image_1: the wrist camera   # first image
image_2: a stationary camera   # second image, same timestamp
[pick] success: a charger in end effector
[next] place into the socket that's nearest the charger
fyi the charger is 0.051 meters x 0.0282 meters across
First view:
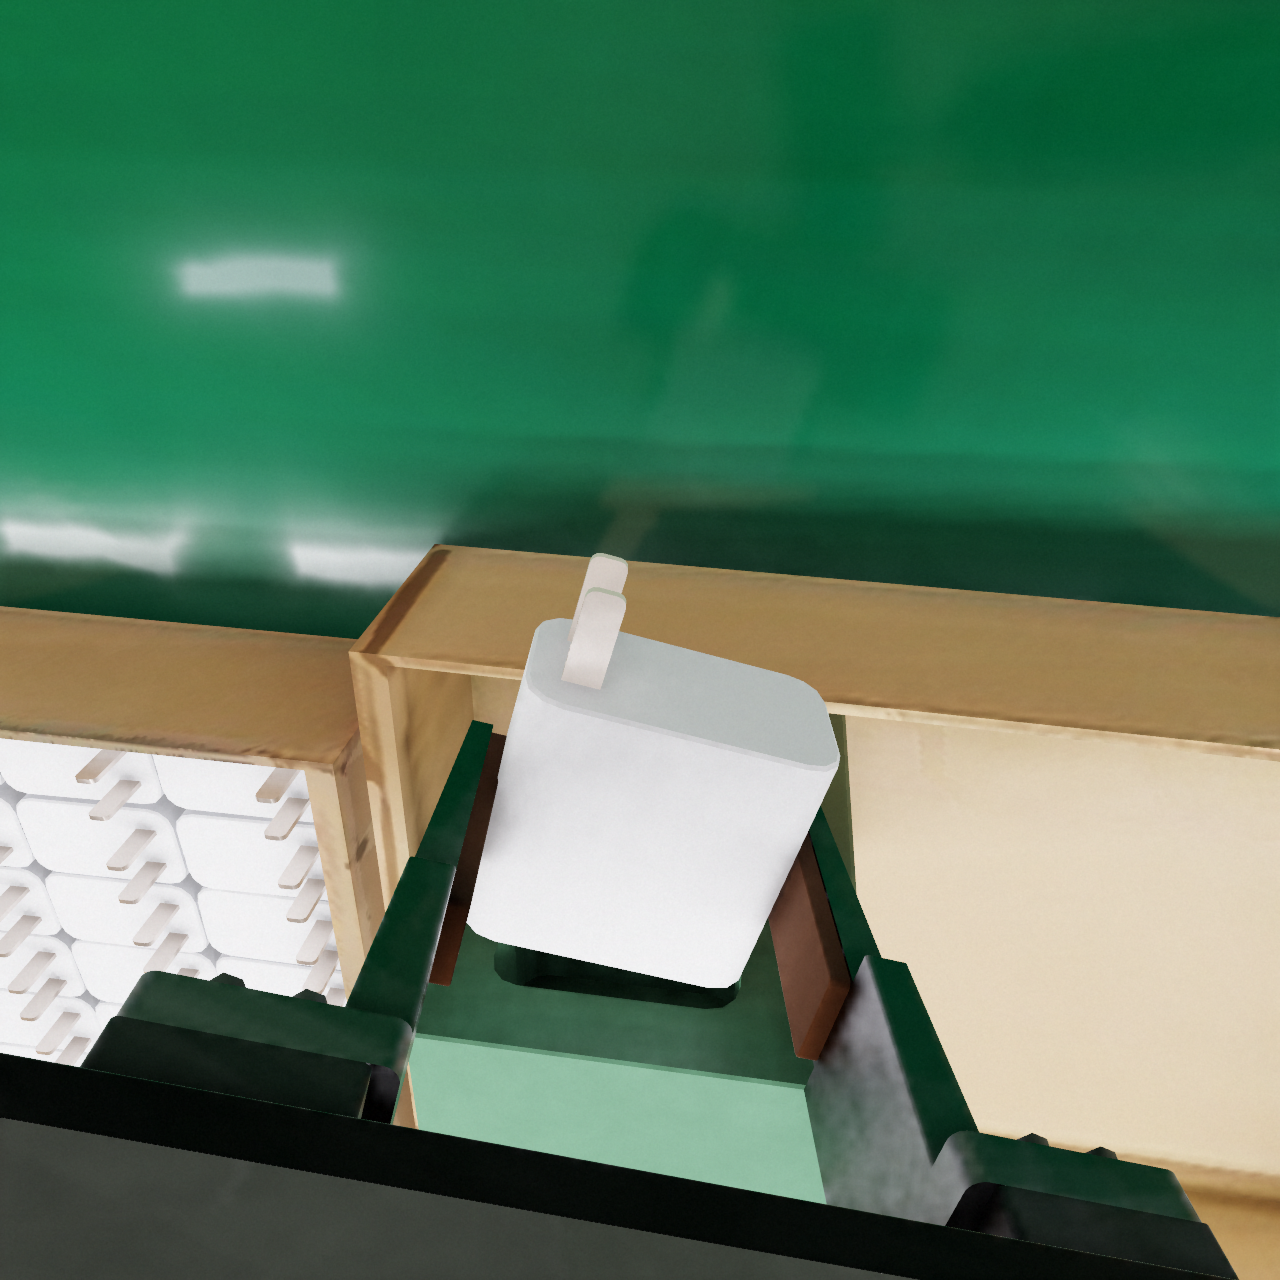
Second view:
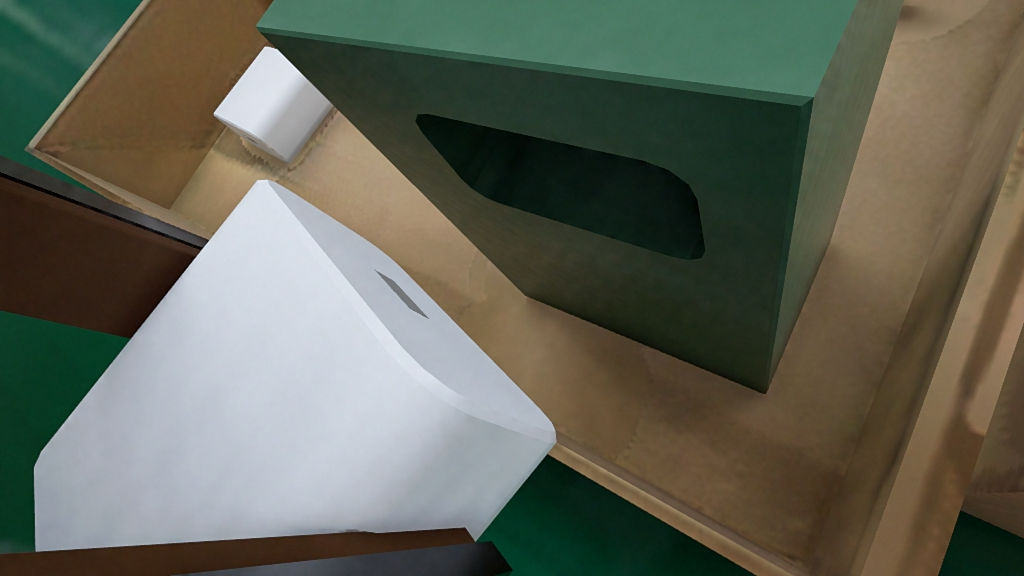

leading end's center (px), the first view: [604, 910]
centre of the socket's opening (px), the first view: [621, 942]
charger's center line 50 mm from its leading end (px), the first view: [686, 685]
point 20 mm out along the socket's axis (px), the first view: [622, 872]
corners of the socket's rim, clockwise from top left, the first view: [519, 881], [746, 907], [738, 1013], [485, 981]
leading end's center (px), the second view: [401, 293]
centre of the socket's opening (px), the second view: [553, 187]
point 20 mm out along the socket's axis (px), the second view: [498, 287]
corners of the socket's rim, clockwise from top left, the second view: [401, 107], [693, 171], [708, 268], [475, 196]
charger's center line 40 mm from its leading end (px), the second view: [209, 531]
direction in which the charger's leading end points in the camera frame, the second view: [0.63, -0.78, -0.01]
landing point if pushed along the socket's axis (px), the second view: [507, 109]
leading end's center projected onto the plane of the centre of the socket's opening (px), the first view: [604, 1019]
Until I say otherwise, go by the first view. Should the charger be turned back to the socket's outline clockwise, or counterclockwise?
clockwise
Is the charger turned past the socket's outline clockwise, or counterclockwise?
counterclockwise
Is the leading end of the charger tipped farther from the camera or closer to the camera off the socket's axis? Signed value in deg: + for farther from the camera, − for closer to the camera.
-1
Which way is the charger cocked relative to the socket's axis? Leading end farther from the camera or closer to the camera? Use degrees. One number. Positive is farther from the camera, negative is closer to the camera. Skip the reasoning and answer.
-1
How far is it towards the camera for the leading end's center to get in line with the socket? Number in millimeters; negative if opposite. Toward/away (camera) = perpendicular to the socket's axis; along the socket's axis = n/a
-20
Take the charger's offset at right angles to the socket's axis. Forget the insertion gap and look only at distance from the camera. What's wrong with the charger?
Too close to the camera.
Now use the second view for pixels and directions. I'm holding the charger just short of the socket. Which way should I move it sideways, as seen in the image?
Right.
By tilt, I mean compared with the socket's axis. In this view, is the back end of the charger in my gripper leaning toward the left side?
Yes
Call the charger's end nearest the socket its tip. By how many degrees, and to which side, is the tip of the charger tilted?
10° to the right
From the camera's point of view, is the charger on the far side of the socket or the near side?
The near side
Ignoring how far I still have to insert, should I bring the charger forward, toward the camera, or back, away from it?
I should bring it back.
